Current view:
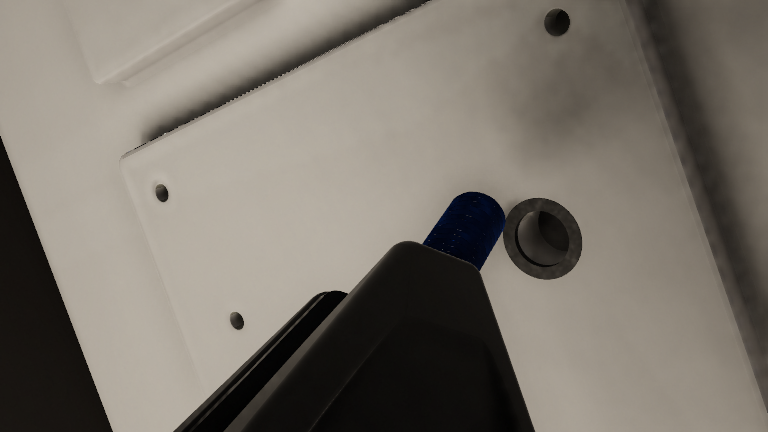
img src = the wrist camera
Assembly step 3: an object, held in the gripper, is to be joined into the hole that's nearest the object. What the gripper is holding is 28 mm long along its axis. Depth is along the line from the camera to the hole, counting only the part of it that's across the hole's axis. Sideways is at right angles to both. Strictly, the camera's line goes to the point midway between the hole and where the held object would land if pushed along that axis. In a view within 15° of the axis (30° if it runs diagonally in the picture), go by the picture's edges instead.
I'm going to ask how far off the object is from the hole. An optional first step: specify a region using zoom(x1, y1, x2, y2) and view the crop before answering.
zoom(380, 60, 620, 300)
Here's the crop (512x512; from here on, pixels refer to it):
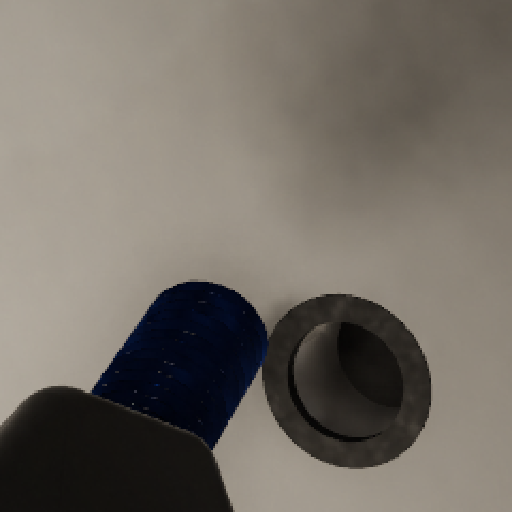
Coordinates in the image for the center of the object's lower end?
[207, 333]
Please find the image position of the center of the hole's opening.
[344, 382]
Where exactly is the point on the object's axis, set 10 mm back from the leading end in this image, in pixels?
[158, 411]
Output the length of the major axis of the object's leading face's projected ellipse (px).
125 px
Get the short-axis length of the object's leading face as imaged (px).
102 px
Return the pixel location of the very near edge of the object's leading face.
[254, 304]
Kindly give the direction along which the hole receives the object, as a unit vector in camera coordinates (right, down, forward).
[0.54, -0.23, 0.81]
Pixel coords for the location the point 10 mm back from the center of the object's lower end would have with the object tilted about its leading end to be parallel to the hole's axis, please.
[133, 371]
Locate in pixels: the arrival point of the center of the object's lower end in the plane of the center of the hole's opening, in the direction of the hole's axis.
[290, 291]
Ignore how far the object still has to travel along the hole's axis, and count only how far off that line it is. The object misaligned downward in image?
No
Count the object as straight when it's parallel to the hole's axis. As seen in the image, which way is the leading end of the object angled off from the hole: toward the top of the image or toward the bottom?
top
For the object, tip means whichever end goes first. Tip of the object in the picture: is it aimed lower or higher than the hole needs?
higher
